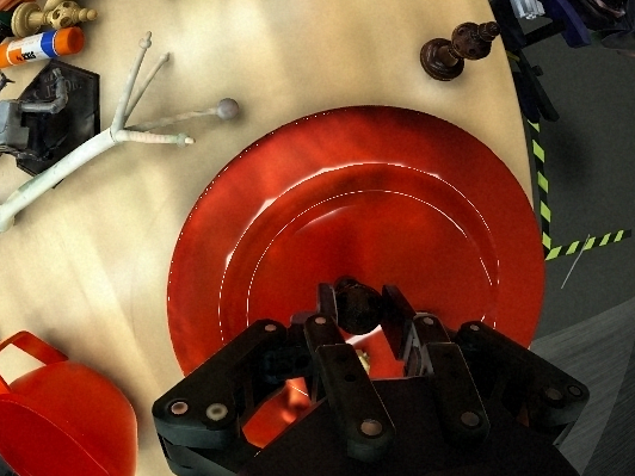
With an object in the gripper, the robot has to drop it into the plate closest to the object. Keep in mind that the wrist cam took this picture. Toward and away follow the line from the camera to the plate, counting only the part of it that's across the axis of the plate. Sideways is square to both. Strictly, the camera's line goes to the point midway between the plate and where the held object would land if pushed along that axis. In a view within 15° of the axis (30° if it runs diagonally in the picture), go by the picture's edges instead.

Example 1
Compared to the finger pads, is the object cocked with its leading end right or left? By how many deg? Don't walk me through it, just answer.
Left, 3°

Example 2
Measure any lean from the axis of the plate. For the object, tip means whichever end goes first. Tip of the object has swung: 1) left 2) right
1

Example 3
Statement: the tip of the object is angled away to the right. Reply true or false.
false

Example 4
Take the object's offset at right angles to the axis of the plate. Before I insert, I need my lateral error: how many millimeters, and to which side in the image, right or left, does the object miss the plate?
8.3 mm, left

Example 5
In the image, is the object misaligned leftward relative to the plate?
Yes

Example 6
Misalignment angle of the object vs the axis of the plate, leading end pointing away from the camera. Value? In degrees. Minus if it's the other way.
2

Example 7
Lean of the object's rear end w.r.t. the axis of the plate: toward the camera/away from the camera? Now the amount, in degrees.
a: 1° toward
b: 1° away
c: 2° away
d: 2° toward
d

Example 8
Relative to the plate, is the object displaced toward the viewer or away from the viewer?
Toward the viewer

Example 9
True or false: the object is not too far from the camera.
True
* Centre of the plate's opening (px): (377, 322)
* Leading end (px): (346, 288)
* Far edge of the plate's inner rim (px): (421, 431)
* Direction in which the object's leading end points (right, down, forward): [-0.01, -0.28, 0.96]
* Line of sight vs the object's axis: 21°
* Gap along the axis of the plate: 0.6 mm
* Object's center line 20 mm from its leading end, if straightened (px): (352, 302)
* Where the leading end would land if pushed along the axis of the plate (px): (346, 288)
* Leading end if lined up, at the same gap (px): (377, 322)
